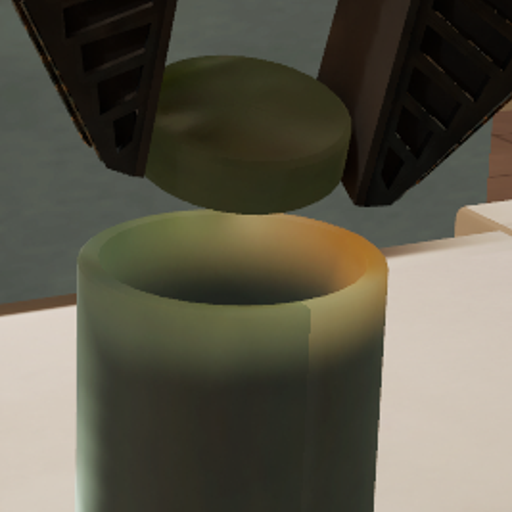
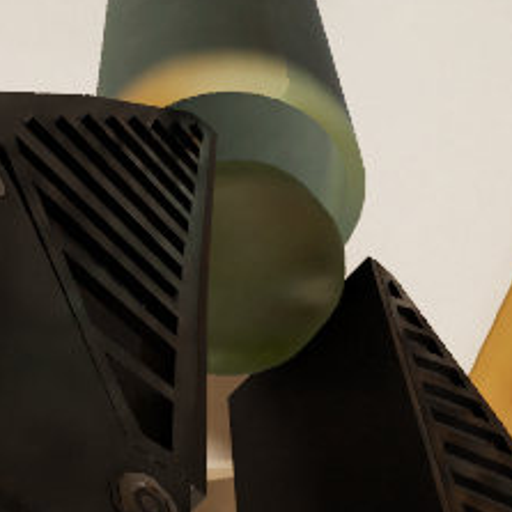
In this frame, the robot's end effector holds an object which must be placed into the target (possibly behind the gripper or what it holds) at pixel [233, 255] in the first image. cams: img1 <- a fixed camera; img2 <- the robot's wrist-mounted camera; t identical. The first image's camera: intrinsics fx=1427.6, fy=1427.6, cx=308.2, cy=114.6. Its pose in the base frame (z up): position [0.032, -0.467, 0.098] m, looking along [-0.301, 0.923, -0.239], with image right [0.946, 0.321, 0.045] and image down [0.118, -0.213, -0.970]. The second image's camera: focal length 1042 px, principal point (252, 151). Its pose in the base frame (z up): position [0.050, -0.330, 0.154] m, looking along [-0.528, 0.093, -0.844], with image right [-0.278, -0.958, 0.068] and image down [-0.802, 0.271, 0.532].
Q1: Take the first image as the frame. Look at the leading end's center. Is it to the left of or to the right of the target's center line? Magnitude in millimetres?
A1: 0.0 mm
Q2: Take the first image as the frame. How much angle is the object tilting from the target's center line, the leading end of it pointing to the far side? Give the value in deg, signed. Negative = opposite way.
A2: 16
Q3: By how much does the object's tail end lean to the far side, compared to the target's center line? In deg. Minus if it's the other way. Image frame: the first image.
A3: -16
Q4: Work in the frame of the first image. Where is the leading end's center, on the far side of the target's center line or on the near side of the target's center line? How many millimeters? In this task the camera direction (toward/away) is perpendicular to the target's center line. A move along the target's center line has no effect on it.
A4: 0.2 mm to the far side
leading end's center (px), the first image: (237, 155)
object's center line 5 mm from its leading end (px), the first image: (242, 119)
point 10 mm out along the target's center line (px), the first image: (236, 177)
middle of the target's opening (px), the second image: (226, 198)
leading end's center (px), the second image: (230, 257)
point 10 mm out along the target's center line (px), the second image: (230, 243)
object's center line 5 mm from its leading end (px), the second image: (239, 274)
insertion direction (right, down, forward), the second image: [-0.07, -0.53, 0.84]
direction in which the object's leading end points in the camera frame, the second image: [-0.23, -0.30, 0.93]
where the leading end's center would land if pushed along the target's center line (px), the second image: (225, 199)
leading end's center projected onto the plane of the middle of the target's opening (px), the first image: (233, 255)
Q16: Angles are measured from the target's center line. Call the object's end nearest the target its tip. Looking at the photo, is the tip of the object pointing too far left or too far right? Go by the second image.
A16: It's pointing too far left.
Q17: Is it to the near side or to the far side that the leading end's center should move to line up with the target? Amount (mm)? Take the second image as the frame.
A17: 0.1 mm to the near side
